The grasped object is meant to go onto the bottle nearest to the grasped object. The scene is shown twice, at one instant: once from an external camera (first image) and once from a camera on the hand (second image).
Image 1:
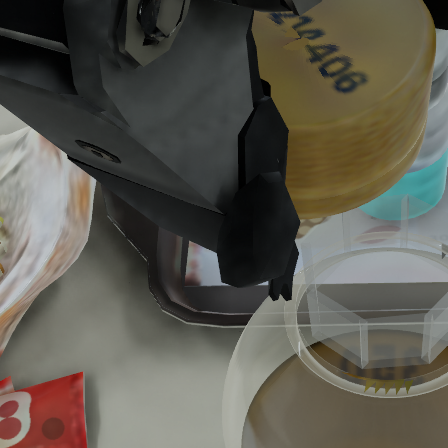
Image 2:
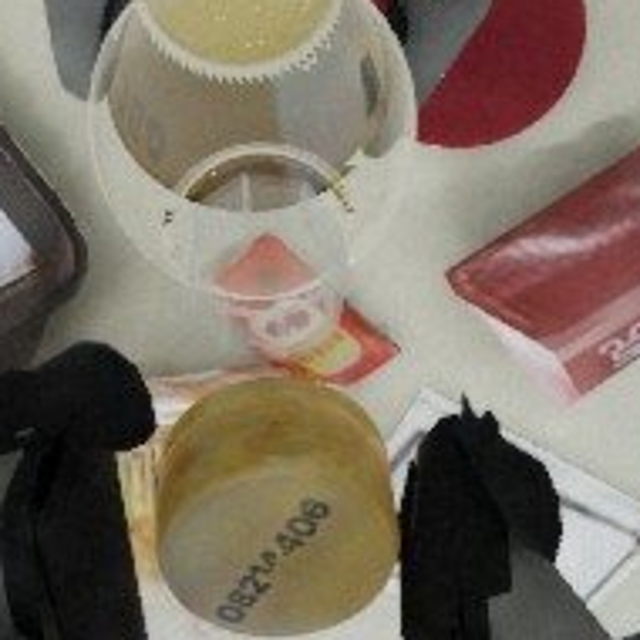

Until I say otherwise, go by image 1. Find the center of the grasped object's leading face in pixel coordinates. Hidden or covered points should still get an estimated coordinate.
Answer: (301,131)
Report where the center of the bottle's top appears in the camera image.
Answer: (385,258)
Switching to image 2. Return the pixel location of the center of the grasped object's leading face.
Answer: (274,468)
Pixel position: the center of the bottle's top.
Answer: (266,290)
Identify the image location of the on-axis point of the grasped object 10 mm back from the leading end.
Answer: (276,521)
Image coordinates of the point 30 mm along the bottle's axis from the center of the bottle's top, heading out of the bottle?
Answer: (274,431)
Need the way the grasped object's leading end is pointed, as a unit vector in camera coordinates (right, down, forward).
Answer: [0.02, -0.56, 0.83]
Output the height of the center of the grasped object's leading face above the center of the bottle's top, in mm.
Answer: 23.7
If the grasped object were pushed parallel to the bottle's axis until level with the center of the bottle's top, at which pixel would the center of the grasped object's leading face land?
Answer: (268,358)
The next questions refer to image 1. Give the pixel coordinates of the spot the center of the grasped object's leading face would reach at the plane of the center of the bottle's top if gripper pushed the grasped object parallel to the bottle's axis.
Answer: (310,231)
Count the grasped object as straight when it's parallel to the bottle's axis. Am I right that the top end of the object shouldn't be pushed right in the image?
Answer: Yes
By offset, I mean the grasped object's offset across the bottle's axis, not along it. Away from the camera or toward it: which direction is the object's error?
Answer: Away from the camera.
